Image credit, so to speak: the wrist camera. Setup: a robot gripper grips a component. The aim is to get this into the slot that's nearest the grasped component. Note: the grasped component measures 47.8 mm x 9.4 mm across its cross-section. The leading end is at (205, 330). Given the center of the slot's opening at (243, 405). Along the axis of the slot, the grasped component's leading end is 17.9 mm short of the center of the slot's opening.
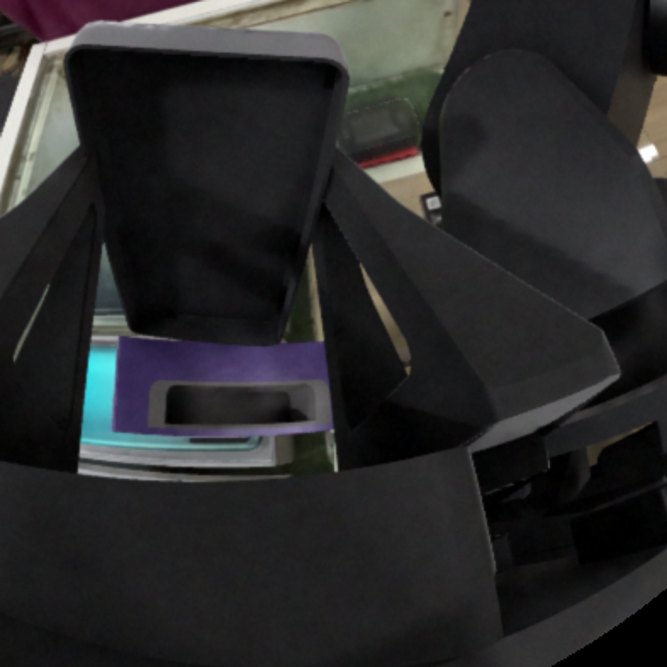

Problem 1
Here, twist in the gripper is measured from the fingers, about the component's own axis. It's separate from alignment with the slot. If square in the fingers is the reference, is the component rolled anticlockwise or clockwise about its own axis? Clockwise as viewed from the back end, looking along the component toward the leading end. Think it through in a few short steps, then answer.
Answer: Across its leading end, its midline runs from (137, 322) to (275, 334)
Square in the fingers, that would run from (136, 329) to (274, 328)
So it's rolled about 6° clockwise
So: clockwise
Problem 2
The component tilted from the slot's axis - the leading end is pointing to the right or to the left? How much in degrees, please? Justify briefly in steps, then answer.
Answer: Leading end at (205, 330)
50 mm back along its center line: (205, 250)
If it were straight, that would be at (243, 290)
The difference has a component of 35.0 px to the left
At about 4.08 px/mm, that's 35.0 / 4.08 = 8.6 mm
Its back end leans asin(8.6 / 50) = 10° that way, so its leading end points to the right
So: 10° right
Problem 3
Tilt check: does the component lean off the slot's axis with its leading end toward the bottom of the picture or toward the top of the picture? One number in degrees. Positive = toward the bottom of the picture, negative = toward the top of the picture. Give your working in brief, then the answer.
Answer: Leading end at (205, 330)
50 mm back along its center line: (205, 250)
If it were straight, that would be at (243, 290)
The difference has a component of 41.2 px toward the top of the picture
At about 3.8 px/mm, that's 41.2 / 3.8 = 10.8 mm
Its back end leans asin(10.8 / 50) = 12° that way, so its leading end points toward the bottom of the picture
So: 12
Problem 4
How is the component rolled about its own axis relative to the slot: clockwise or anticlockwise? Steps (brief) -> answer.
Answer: Across its leading end, its midline runs from (137, 322) to (275, 334)
Matched to the slot, that would run from (136, 329) to (274, 328)
So it's rolled about 7° clockwise
So: clockwise
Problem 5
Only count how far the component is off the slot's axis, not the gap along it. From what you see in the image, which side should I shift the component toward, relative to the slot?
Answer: The right
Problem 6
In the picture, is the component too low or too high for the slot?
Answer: It's too high in the picture.
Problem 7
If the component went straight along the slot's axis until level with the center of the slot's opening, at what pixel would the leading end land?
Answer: (196, 339)
